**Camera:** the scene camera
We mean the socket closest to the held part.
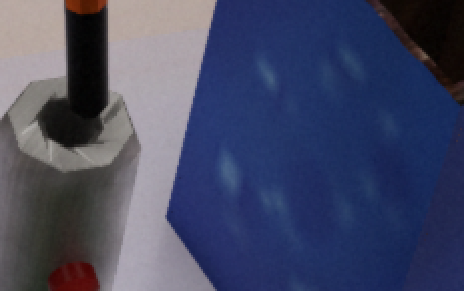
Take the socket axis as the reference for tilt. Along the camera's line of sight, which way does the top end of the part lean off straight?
Away from the camera
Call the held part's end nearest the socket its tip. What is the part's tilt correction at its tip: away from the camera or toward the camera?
The tip needs 2° away from the camera.
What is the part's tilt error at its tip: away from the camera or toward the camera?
The tip is off by 2° toward the camera.
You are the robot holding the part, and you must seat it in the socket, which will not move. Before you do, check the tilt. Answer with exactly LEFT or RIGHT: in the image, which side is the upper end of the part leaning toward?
LEFT
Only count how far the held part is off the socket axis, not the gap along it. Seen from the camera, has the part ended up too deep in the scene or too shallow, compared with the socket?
Too deep
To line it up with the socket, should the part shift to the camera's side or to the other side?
the camera's side
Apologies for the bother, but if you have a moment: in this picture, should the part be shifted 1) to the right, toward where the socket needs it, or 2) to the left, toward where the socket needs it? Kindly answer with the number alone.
2
